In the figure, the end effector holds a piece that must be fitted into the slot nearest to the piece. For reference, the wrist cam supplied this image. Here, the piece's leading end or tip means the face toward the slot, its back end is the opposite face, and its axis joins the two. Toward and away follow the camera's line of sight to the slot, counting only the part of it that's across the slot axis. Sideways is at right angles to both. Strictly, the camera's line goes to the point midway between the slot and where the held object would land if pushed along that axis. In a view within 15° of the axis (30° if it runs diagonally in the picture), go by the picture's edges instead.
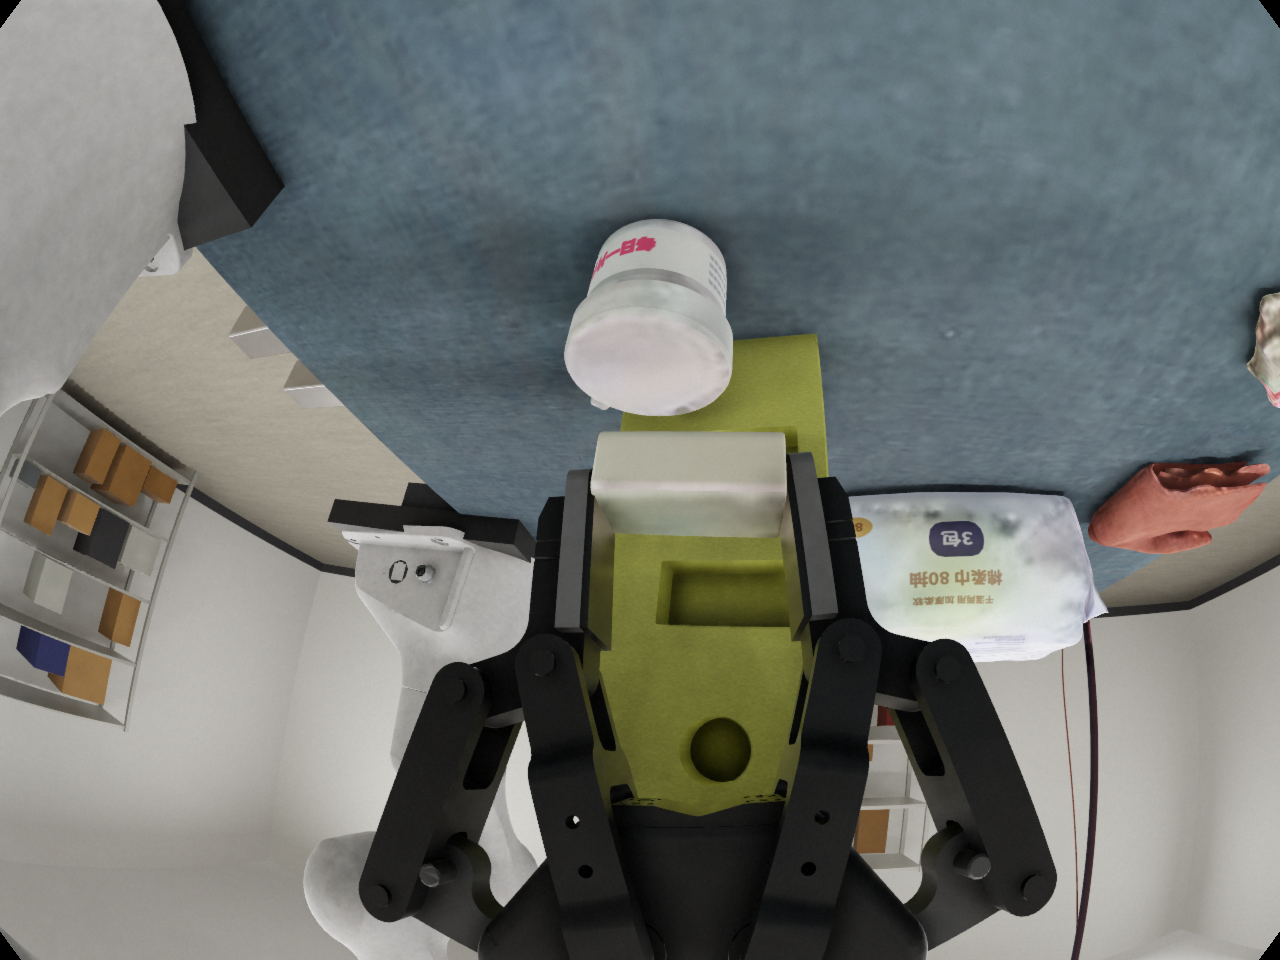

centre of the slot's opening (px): [727, 592]
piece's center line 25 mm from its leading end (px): [688, 459]
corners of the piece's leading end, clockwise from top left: [620, 480], [778, 482], [778, 540], [613, 535]
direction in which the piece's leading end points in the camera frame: [0.16, 0.47, 0.87]
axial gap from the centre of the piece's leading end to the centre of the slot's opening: 48 mm
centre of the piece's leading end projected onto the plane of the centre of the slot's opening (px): [728, 567]
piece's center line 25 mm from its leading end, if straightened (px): [670, 461]

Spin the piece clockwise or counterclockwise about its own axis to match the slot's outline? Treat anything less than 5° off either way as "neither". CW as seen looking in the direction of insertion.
neither

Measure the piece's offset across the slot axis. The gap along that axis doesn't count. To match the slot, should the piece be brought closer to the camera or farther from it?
Closer

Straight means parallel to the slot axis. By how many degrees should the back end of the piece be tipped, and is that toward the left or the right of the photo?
8°, toward the left.

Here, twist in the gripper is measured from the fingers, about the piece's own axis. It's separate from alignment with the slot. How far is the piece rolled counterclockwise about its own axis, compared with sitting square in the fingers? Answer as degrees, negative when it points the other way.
-6
